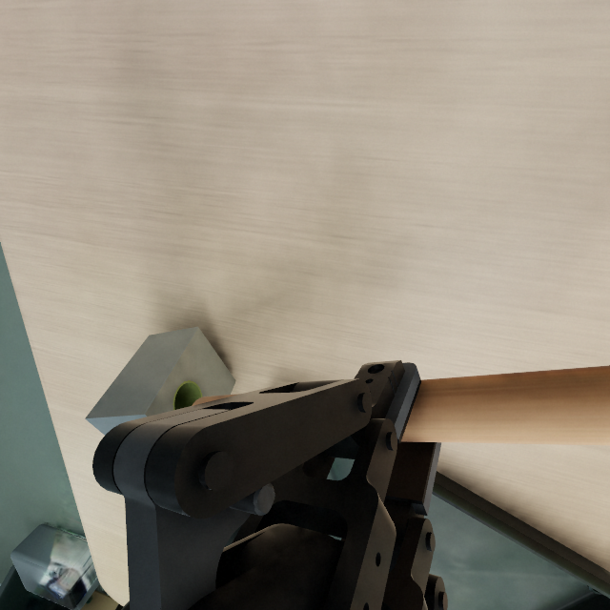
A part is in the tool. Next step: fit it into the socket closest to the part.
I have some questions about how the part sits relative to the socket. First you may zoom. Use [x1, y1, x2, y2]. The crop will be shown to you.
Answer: [120, 350, 250, 480]
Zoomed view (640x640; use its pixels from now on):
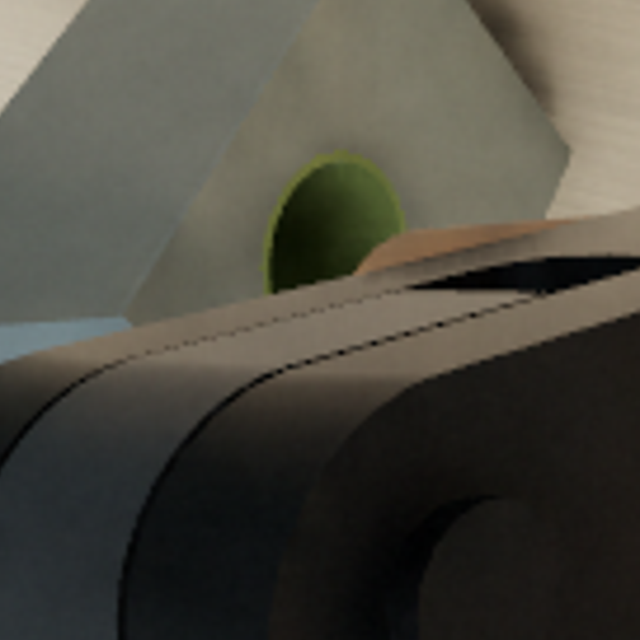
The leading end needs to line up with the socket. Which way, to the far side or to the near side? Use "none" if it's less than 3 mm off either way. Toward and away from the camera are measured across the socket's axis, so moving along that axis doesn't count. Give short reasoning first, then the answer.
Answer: Leading end at (411, 328), socket at (339, 260)
Gap along the axis ≈ 16.5 mm
Pushed straight in, it lands at (302, 335)
Its miss has a component of 35.1 px to the near side
Scale that way ≈ 5.46 px/mm
Offset = 35.1 / 5.46 = 6.4 mm
Answer: Far side
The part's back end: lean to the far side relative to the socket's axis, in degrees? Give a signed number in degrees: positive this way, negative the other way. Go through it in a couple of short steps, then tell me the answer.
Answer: Leading end at (411, 328)
10 mm back along its center line: (467, 326)
If it were straight, that would be at (480, 323)
The difference has a component of 10.8 px to the near side
At about 5.17 px/mm, that's 10.8 / 5.17 = 2.1 mm
Its back end leans asin(2.1 / 10) = 12° that way, so its leading end points to the far side
Answer: -12
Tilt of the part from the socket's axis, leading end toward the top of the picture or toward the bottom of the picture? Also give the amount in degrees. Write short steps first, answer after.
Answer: Leading end at (411, 328)
10 mm back along its center line: (467, 326)
If it were straight, that would be at (480, 323)
The difference has a component of 1.4 px toward the bottom of the picture
At about 8.78 px/mm, that's 1.4 / 8.78 = 0.2 mm
Its back end leans asin(0.2 / 10) = 1° that way, so its leading end points toward the top of the picture
Answer: 1° up
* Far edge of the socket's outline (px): (403, 257)
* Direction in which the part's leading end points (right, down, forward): [-0.83, 0.20, 0.52]
